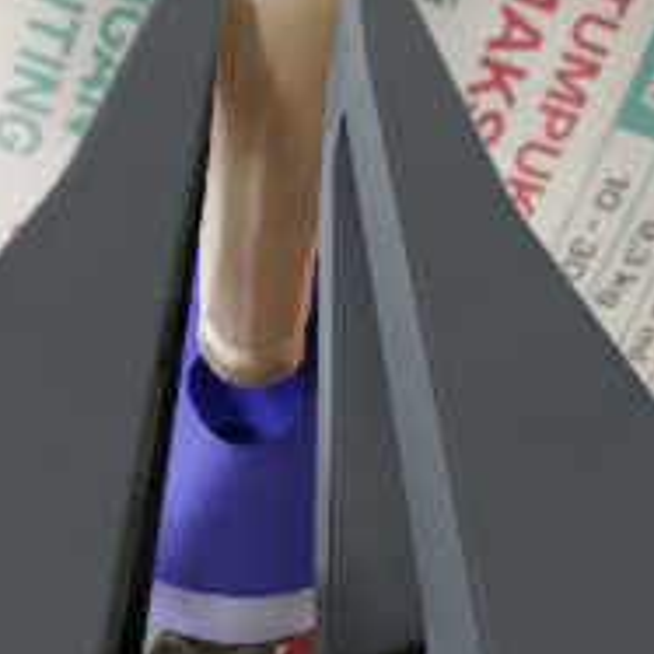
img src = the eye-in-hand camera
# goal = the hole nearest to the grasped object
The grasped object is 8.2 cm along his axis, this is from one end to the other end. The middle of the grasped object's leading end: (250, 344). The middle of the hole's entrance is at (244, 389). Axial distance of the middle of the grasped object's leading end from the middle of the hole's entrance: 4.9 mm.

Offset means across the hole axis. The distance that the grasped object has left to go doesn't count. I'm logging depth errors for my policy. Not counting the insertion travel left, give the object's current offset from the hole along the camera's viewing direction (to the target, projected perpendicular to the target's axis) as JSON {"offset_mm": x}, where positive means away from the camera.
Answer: {"offset_mm": 5.1}
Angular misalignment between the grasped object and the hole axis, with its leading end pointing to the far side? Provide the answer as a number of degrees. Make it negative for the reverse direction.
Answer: -9
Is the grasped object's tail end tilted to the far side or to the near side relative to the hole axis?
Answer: Far side
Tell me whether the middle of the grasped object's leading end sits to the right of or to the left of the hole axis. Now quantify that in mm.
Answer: Right, 0.4 mm
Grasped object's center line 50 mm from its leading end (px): (271, 88)
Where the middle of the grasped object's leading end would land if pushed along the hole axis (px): (249, 357)
